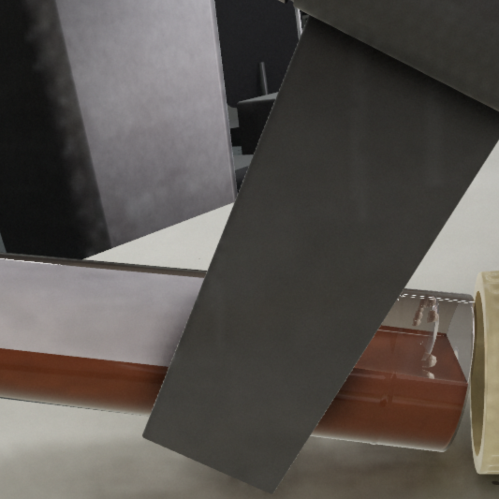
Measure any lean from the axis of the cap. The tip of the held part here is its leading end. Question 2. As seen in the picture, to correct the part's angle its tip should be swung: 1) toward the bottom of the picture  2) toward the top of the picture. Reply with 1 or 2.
2
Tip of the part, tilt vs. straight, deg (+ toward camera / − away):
-9°
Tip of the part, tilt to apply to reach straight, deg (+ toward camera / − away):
9°
